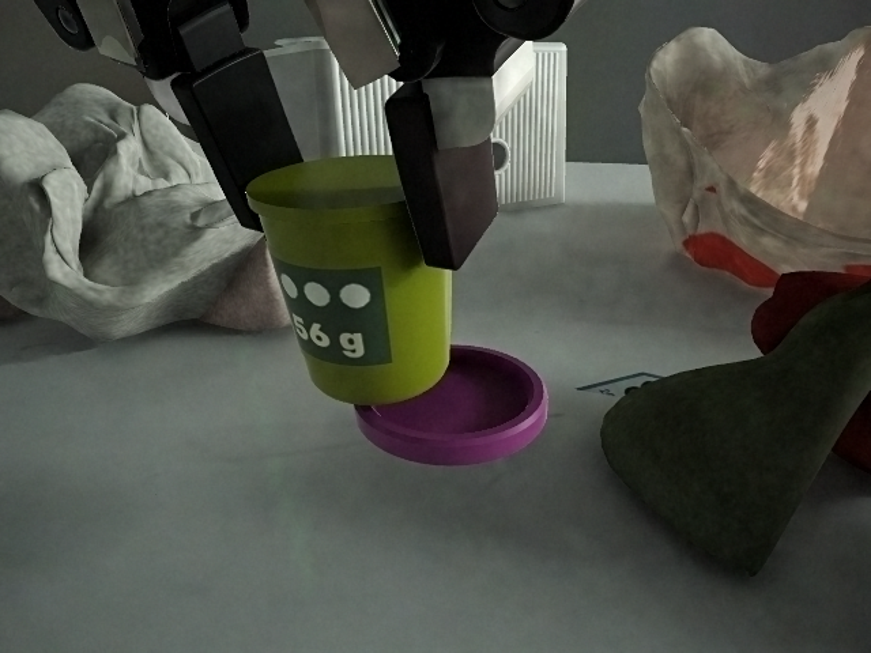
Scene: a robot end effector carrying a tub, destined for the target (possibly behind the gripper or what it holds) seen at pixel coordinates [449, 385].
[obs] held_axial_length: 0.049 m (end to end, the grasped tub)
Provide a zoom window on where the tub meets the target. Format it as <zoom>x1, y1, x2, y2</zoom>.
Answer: <zoom>170, 90, 610, 530</zoom>
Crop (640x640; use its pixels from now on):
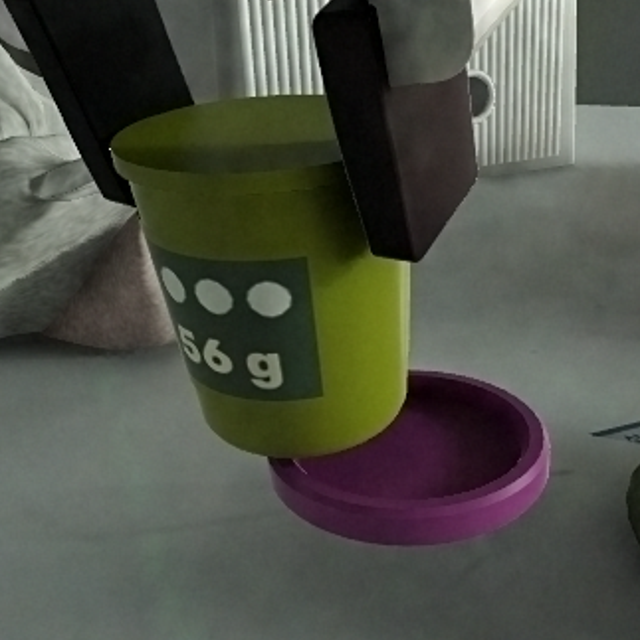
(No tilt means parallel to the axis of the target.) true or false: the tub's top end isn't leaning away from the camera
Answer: true
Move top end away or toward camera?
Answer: away
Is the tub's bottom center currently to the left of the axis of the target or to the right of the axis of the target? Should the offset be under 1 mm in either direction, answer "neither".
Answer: Left
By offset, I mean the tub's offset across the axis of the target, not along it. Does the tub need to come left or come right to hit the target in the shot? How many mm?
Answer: Right, 18.0 mm
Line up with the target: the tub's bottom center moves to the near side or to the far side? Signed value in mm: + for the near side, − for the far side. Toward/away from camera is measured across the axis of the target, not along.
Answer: 6.3
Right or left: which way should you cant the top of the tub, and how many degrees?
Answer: Right, 2 degrees
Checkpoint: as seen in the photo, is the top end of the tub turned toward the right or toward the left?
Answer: left
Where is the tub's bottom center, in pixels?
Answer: x=305, y=398
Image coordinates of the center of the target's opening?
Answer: x=406, y=429
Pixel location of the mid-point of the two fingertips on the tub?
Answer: x=281, y=209
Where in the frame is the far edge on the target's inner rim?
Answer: x=398, y=376
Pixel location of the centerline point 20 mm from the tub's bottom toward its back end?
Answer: x=294, y=300
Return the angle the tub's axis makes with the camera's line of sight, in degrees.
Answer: 58
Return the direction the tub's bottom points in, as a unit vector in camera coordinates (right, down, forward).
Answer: [0.04, 0.87, 0.48]
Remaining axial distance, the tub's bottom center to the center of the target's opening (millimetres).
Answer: 3.7 mm
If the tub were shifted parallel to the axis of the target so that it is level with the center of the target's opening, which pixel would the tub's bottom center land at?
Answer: x=306, y=416
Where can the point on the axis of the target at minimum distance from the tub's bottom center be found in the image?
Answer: x=406, y=411
